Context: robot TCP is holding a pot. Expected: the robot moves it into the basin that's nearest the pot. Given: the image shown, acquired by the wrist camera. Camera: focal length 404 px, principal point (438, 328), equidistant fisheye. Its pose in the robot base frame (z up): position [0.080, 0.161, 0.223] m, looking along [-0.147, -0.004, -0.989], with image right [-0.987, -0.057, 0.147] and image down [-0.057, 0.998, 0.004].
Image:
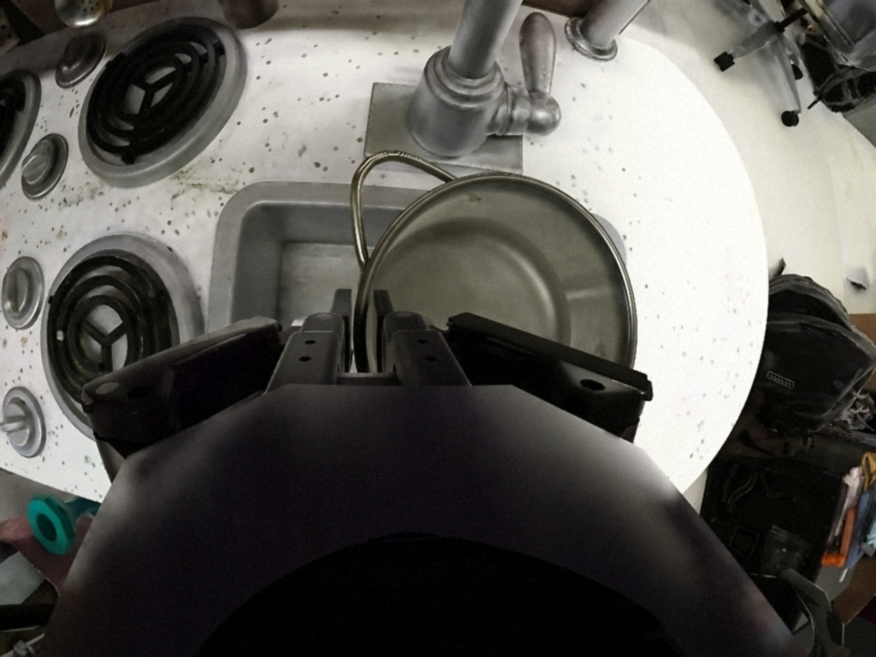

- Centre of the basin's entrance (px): (428, 353)
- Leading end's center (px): (464, 332)
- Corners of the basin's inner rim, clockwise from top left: (242, 202), (609, 235), (593, 480), (231, 476)
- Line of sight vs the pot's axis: 22°
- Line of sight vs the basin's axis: 8°
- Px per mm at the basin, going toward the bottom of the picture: 1.8
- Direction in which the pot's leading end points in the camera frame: [-0.32, 0.01, 0.95]
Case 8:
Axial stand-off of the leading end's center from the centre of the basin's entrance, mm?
Hard to tell from nearly end-on: probably 0 to 16 mm. A side view would settle it.
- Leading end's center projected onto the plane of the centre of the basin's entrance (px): (460, 331)
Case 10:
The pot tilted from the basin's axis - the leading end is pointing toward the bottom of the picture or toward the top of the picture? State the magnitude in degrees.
1° down
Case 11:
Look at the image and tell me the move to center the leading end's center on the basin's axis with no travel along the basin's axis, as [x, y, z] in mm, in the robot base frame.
[17.3, 12.6, 0.0]
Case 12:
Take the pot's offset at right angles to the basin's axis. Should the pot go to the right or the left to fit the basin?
It should go to the left.
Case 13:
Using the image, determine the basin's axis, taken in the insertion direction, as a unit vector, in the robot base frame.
[0.00, 0.00, -1.00]
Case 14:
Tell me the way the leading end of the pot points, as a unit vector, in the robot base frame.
[0.18, 0.02, -0.98]
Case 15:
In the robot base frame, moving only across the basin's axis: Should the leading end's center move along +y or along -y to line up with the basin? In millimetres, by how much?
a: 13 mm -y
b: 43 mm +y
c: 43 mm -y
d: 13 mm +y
d
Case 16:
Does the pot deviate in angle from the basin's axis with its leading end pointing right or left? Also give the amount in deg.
10° left
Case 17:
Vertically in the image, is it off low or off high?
High
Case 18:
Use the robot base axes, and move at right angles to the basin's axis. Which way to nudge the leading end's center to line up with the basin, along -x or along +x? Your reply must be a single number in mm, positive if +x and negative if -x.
17
